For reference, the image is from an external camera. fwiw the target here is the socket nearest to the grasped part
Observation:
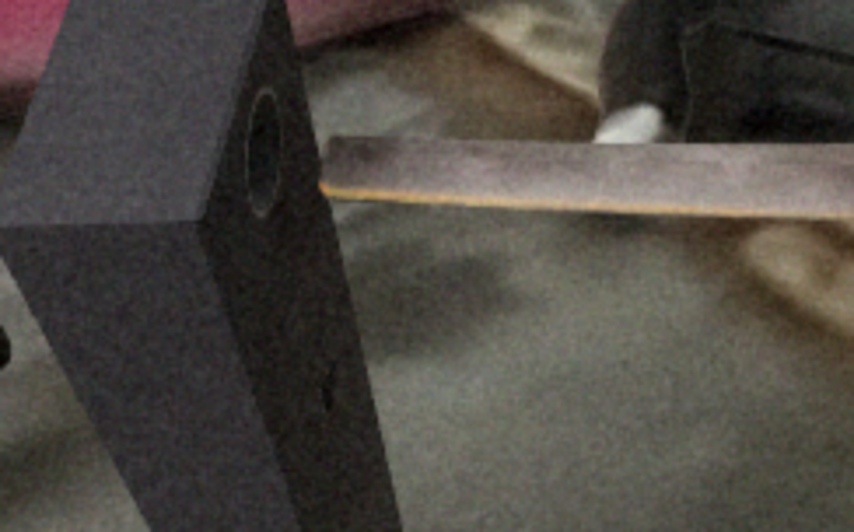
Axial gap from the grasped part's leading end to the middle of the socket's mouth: 3.8 mm
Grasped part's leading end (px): [319, 167]
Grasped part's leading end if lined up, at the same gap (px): [313, 150]
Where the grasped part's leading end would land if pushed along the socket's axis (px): [270, 169]
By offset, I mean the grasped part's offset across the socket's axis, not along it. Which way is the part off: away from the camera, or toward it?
away
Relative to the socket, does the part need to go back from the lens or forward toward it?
Forward toward the lens, 1.7 mm.
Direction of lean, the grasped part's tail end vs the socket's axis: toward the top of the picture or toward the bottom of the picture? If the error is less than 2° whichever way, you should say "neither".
Down
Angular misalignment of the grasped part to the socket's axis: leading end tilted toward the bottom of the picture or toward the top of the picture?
Up
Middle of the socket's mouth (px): [264, 152]
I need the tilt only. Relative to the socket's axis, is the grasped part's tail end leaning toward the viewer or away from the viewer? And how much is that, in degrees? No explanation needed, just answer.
Away, 9.6°
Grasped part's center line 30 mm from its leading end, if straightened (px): [768, 147]
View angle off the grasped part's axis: 85.0°
